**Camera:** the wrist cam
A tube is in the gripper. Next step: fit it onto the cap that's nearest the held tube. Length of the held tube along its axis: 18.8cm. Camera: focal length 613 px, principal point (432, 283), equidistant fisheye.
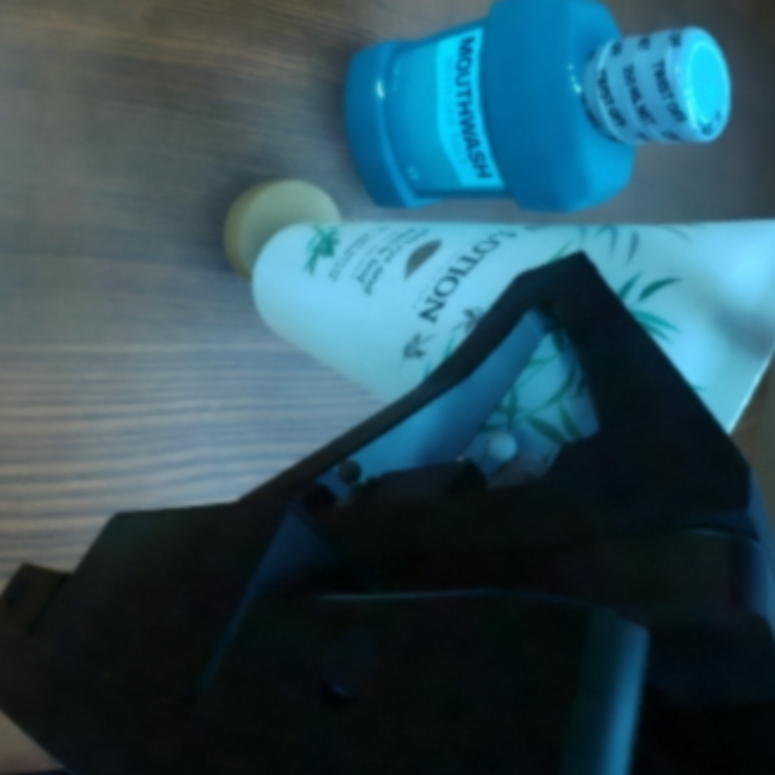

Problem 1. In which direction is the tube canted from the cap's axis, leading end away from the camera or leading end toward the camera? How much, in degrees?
4° away
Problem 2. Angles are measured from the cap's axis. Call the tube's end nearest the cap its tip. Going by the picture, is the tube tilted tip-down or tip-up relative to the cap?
tip-down
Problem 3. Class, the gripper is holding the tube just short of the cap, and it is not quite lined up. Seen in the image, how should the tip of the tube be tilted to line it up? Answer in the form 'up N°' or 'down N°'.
up 2°
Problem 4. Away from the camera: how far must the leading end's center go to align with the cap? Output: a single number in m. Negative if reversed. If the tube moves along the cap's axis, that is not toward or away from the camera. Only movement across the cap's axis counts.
-0.007
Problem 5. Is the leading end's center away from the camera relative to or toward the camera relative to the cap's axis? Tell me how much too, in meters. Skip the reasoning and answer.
0.007 m away
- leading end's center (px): (308, 282)
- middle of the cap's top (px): (294, 237)
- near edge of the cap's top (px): (240, 226)
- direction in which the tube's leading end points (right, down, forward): [-0.54, -0.08, 0.84]
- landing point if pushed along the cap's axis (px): (301, 280)
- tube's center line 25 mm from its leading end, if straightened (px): (337, 290)
